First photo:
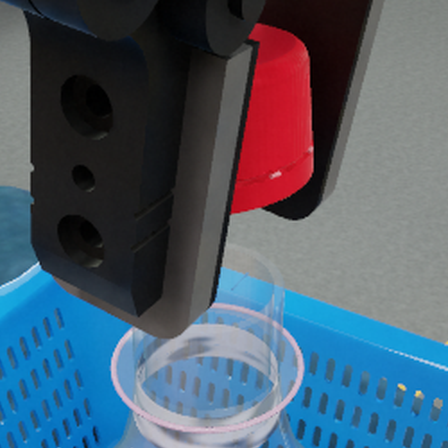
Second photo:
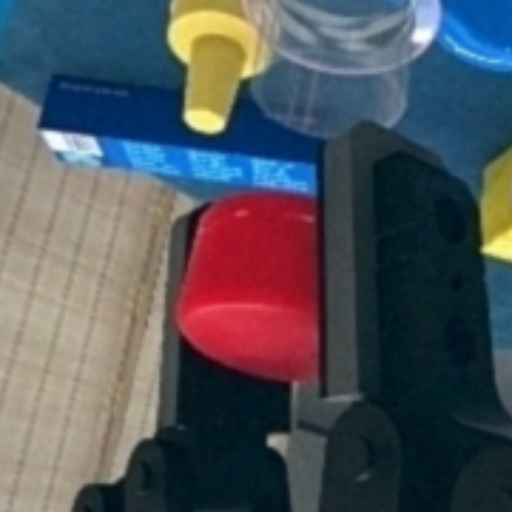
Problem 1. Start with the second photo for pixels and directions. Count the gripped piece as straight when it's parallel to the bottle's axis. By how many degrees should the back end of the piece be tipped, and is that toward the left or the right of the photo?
3.2°, toward the right.
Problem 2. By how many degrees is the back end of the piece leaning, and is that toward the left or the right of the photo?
3.2°, toward the left.
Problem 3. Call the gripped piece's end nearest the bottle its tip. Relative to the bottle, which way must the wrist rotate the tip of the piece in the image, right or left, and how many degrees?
Left, 3.2 degrees
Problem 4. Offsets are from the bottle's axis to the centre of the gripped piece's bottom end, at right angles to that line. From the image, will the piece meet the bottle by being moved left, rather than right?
No
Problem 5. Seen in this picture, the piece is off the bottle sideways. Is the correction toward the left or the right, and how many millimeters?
Toward the right, 1 mm
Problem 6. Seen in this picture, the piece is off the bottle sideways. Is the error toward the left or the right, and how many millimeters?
Toward the left, 1 mm
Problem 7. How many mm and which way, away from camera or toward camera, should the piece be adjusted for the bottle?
6 mm toward the camera.
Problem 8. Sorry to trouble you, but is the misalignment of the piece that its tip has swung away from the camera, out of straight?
Yes
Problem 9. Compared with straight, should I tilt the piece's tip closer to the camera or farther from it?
Closer to the camera.
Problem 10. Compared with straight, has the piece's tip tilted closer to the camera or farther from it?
Farther from the camera.
